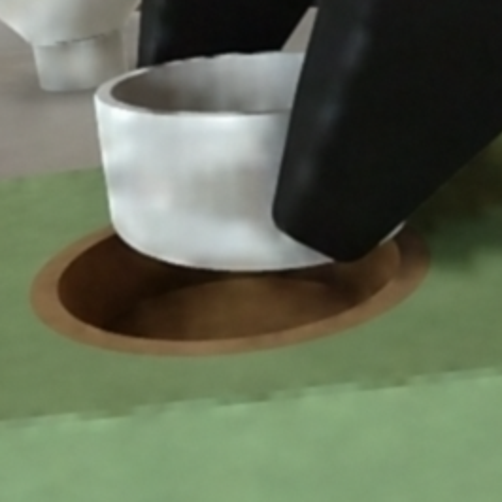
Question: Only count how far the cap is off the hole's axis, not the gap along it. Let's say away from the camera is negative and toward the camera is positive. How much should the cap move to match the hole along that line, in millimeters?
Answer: +9.7 mm

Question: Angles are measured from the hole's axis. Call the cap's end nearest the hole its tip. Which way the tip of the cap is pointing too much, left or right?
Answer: It points too much to the left.

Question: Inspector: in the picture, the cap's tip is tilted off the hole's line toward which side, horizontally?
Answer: Left

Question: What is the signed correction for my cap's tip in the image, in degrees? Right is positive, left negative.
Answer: 3°

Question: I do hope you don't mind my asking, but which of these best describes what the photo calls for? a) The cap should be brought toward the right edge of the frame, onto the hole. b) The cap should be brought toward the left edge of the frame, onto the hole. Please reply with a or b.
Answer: b
